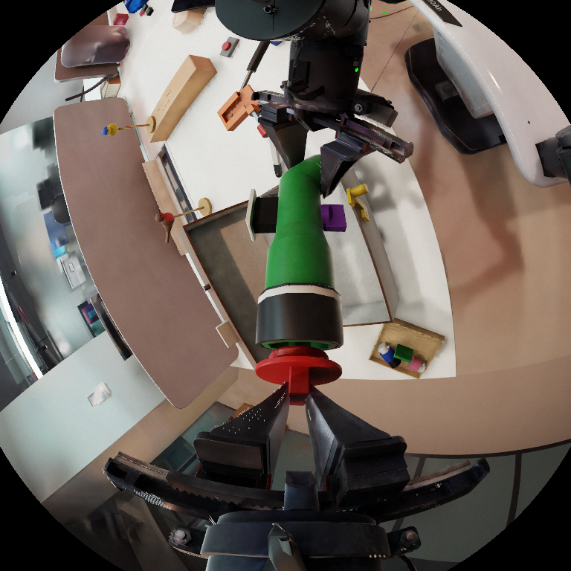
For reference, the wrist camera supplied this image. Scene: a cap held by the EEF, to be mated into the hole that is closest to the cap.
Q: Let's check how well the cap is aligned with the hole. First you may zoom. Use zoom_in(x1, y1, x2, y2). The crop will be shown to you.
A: zoom_in(240, 330, 360, 450)
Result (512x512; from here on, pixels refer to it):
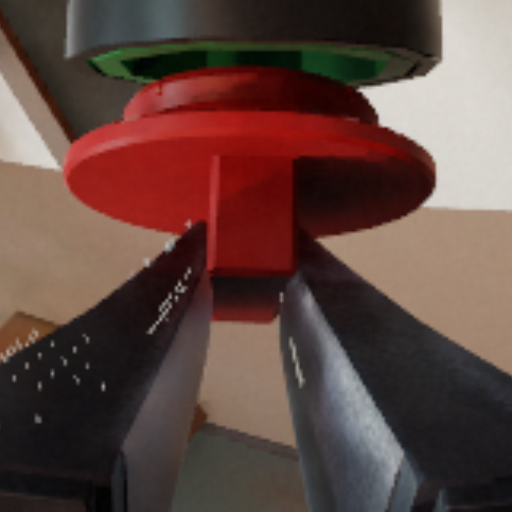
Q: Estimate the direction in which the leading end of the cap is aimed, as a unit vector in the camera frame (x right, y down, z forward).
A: [0.05, -0.77, 0.64]
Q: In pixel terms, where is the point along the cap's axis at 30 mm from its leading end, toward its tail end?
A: (245, 296)
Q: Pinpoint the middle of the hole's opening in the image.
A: (253, 71)
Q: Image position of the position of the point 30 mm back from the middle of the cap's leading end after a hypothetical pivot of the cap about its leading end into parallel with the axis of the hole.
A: (247, 299)
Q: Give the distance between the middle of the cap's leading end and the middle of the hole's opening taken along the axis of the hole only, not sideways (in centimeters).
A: 0.76 cm
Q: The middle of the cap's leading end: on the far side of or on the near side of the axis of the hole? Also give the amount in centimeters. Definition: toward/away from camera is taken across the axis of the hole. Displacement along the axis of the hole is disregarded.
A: Can't tell exactly from this view: probably between 1.20 cm to the near side and 0.30 cm to the far side. A closer look or another angle would help.
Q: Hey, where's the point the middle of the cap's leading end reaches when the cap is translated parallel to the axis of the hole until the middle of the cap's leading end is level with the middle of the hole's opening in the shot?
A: (252, 69)
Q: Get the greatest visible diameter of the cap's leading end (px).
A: 251 px
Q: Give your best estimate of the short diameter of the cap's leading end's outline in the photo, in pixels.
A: 93 px
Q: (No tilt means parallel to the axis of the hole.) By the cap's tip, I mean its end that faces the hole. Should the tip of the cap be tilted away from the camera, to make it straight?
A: No
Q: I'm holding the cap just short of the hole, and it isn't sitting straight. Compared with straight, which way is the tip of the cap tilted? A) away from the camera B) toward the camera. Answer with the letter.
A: A
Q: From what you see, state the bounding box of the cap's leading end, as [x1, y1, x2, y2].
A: [125, 63, 377, 156]
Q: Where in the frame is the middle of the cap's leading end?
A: (251, 115)
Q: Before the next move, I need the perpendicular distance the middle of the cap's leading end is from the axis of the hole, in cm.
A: 0.19 cm
